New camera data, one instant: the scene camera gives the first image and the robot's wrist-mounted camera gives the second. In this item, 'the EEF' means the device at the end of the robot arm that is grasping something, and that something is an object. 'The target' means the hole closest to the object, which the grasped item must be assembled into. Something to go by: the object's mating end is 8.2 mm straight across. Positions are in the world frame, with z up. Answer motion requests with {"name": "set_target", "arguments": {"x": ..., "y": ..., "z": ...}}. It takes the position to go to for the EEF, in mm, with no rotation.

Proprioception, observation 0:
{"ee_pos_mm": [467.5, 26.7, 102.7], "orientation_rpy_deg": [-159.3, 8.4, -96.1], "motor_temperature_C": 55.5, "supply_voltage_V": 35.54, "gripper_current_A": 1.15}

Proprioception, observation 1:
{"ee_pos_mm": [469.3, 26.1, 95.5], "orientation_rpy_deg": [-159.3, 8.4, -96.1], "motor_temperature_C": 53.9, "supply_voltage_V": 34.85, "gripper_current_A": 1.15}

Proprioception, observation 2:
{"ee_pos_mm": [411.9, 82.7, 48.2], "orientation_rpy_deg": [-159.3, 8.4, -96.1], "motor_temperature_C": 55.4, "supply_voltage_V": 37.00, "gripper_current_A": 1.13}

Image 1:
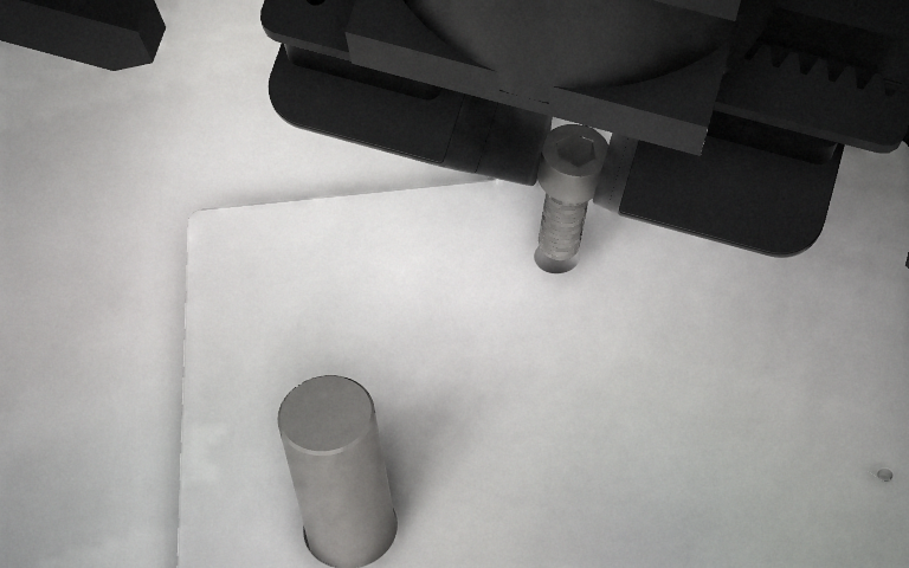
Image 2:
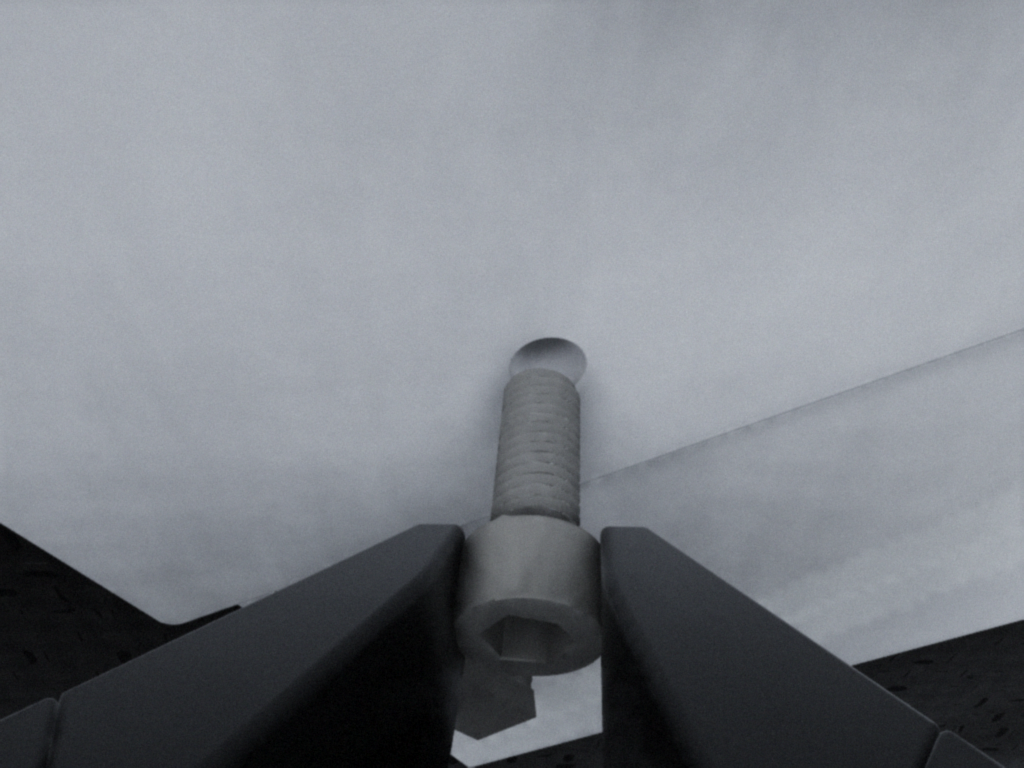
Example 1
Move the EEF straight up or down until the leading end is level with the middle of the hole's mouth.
{"name": "set_target", "arguments": {"x": 411.9, "y": 82.7, "z": 40.1}}

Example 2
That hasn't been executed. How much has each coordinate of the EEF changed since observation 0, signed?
[-55.6, 56.0, -54.5]
